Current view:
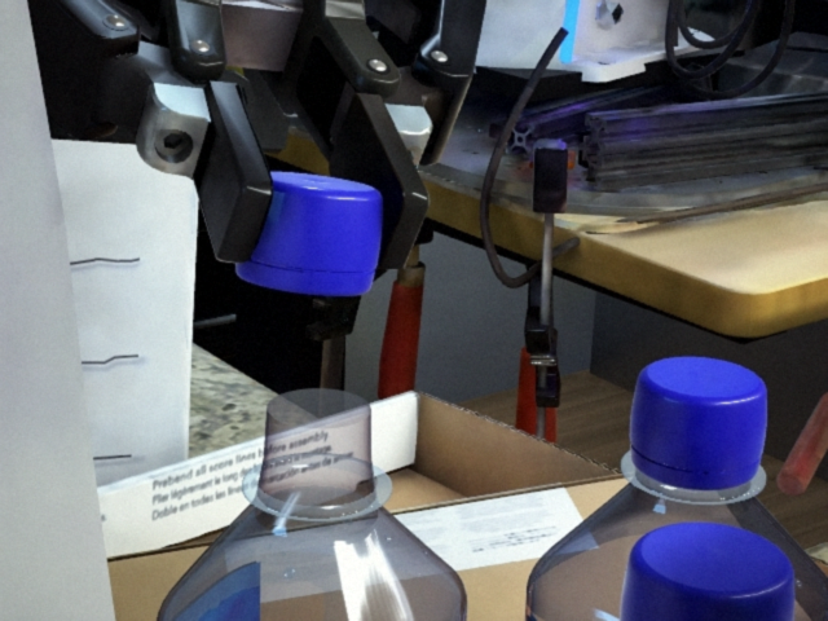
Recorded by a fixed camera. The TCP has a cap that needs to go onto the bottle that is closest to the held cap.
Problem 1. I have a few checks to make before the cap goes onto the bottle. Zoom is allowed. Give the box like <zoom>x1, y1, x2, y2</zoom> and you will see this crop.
<zoom>60, 90, 500, 530</zoom>
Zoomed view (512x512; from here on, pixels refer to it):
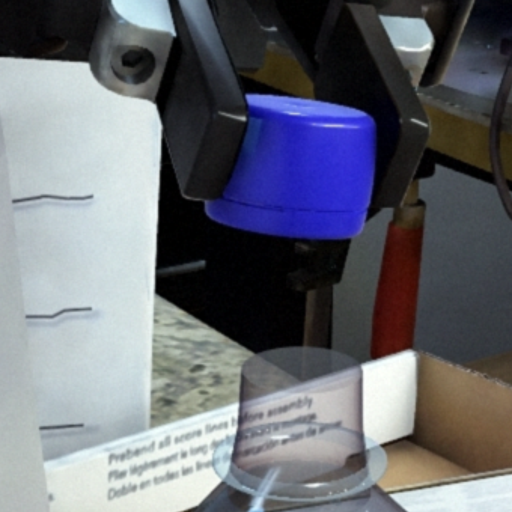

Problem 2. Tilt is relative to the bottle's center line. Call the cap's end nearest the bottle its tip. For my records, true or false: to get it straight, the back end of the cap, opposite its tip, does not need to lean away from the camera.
True

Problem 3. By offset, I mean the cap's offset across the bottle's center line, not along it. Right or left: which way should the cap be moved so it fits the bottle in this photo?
right

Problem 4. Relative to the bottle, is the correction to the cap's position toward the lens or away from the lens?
Toward the lens
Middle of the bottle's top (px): [302, 368]
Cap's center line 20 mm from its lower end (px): [297, 115]
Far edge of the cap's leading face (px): [283, 210]
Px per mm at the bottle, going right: 5.4
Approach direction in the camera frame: [-0.04, 0.94, 0.33]
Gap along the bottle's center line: 28.0 mm
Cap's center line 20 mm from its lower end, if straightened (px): [285, 117]
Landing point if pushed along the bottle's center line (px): [280, 364]
